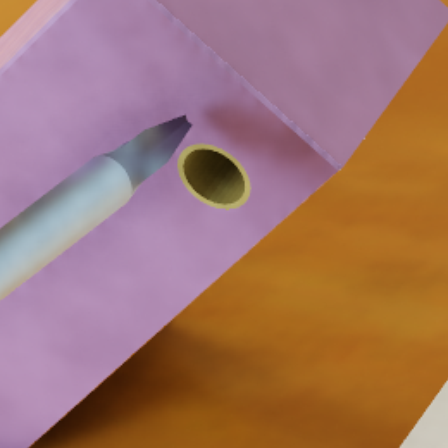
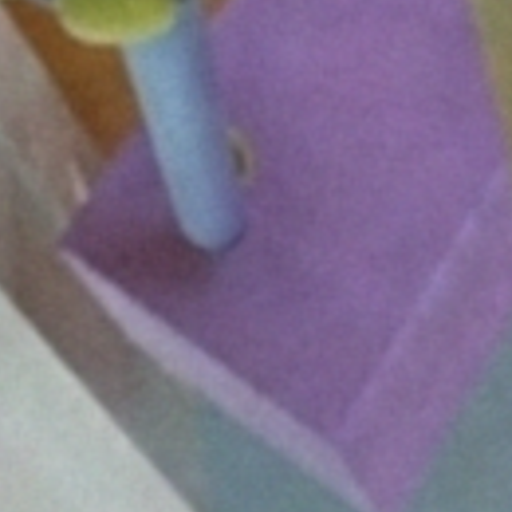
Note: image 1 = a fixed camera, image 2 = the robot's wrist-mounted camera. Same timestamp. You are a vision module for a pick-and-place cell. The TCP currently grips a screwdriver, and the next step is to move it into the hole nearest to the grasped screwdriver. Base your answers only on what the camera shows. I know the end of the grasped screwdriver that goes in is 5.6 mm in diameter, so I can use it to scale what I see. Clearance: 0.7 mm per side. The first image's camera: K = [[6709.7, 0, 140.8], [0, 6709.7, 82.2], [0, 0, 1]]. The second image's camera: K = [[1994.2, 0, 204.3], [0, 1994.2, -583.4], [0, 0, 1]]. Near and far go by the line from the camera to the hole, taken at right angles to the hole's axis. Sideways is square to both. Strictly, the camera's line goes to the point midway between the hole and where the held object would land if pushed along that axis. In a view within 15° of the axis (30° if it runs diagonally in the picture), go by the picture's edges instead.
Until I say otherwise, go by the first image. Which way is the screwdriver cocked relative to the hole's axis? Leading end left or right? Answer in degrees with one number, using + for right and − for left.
11
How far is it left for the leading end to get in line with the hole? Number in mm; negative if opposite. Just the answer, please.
-5.6
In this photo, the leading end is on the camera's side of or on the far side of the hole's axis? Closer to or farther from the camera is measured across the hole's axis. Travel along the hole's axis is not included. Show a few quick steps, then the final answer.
The first image: leading end at (185, 122), hole at (214, 176)
The second image: leading end at (222, 249), hole at (207, 167)
Let g be the gap along the axis, d the offset away from the first image's camera, and s the offset to the right in the first image
s ≈ -5.6 mm
In the first image it looks -2.7 mm out along the axis: 0.73 g + 0.68 d = -2.7
In the second image it looks -2.5 mm across the axis (right is positive): 0.86 d - 0.5 s = -2.5
Solving: g = 2.0 mm, d = -6.2 mm
So: Camera's side
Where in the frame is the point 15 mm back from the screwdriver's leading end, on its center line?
(97, 189)
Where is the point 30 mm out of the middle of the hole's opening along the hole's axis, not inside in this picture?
(79, 357)
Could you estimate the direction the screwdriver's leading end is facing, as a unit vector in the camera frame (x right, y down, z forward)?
[0.58, -0.44, 0.68]
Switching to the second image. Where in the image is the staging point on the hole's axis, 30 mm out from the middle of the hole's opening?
(121, 23)
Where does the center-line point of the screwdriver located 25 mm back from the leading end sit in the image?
(200, 170)
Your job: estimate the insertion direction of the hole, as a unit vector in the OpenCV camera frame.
[0.23, 0.65, 0.72]
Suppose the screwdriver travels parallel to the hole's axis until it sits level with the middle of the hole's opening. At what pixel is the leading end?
(227, 258)
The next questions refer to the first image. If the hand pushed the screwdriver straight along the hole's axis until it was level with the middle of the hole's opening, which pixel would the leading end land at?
(194, 109)
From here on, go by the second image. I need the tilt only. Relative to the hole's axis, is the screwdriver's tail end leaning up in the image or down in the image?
Down
